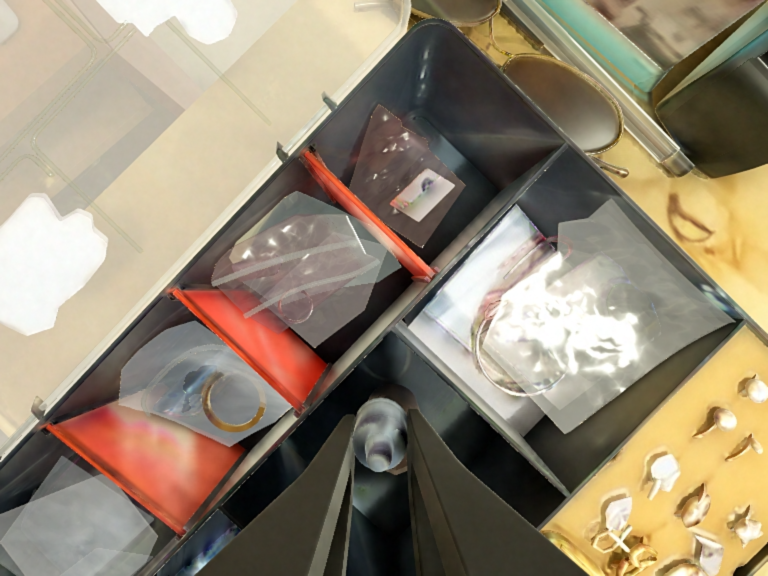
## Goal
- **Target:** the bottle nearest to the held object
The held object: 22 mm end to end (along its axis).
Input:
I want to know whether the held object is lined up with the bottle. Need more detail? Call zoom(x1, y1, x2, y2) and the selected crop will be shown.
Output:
zoom(300, 370, 450, 520)
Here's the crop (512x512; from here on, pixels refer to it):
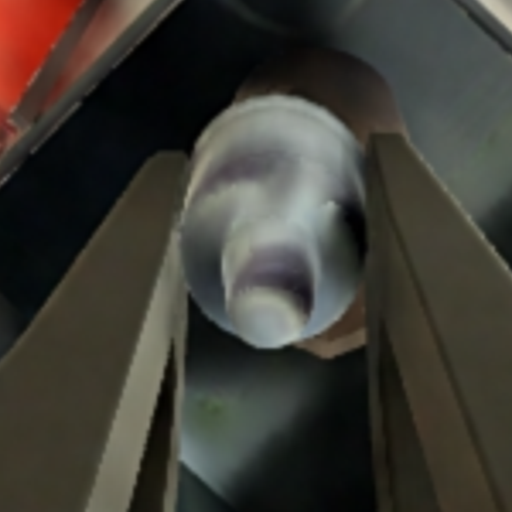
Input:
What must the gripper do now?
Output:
Shift the held object 0.42 cm to the right and 1.03 cm further from the camera. Then slide it straight on.
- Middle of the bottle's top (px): (328, 289)
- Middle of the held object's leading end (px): (279, 184)
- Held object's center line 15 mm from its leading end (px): (274, 266)
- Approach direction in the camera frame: [0.00, -0.04, 1.00]
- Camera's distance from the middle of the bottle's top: 12.1 cm
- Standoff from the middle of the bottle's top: 0.09 cm
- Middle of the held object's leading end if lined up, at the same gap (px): (328, 294)
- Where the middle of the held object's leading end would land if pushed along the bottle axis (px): (279, 180)
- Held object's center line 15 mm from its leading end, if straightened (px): (278, 266)
